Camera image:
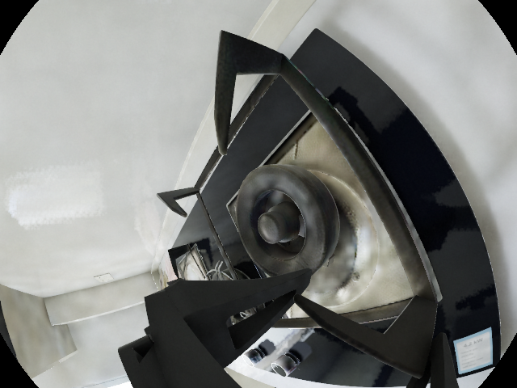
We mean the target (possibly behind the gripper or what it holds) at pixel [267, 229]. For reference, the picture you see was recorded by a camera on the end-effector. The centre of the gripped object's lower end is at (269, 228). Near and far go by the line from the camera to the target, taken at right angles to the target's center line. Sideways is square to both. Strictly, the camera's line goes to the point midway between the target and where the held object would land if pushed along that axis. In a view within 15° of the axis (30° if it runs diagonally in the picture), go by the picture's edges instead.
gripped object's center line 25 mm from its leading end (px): (249, 236)
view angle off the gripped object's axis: 48°
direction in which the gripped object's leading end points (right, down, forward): [0.73, -0.17, 0.67]
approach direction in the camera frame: [0.73, -0.15, 0.66]
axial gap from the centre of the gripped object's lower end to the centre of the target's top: 6.3 mm
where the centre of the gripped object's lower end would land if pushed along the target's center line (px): (274, 226)
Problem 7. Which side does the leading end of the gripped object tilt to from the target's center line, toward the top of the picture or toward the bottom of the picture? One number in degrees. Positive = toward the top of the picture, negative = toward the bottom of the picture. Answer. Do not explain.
1
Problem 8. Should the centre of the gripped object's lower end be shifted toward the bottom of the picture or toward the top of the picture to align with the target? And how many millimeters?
0.2 mm down
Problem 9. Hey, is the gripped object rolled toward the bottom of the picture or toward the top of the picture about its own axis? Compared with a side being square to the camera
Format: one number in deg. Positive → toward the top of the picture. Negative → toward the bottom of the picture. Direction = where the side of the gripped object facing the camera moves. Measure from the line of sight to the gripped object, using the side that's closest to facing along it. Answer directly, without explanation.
7
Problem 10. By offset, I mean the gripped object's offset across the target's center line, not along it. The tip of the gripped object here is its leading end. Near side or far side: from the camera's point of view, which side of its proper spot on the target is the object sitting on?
Near side
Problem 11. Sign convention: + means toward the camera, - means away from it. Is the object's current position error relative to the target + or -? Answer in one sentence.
The error is +.
